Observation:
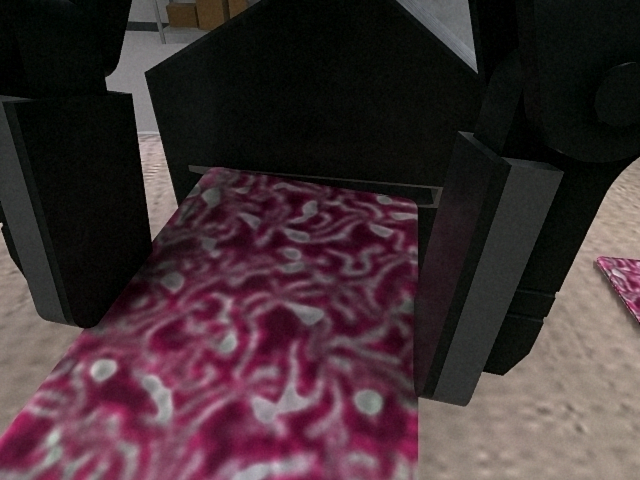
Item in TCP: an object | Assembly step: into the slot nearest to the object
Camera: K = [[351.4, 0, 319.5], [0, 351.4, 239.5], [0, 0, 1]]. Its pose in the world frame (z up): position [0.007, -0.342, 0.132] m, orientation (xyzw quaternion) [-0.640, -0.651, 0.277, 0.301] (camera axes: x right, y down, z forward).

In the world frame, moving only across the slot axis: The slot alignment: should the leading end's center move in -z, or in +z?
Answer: -z

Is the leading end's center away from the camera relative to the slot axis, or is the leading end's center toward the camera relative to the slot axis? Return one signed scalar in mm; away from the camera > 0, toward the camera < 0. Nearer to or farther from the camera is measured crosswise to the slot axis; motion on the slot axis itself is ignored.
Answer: -2.0

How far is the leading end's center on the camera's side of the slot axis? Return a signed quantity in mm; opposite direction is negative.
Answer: +2.0

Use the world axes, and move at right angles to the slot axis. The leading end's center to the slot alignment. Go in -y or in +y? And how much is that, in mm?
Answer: 2.6 mm +y

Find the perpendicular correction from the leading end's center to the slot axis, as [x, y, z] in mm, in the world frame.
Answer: [0.3, 2.6, -2.5]

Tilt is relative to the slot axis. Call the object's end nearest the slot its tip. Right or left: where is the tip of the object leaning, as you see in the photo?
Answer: right

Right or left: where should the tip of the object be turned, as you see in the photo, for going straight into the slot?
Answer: left

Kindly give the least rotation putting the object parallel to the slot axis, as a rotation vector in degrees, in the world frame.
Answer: [0, -3, 4]

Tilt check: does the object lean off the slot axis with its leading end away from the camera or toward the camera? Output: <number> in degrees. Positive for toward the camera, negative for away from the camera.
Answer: +3.4

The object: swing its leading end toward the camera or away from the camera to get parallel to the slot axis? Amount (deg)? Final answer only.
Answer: 3.4° away
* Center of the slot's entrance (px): (321, 188)
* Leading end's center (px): (311, 182)
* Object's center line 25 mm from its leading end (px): (287, 245)
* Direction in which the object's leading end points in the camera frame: [0.20, -0.68, 0.70]
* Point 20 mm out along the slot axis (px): (310, 233)
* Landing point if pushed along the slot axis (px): (312, 179)
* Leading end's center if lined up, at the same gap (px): (320, 191)
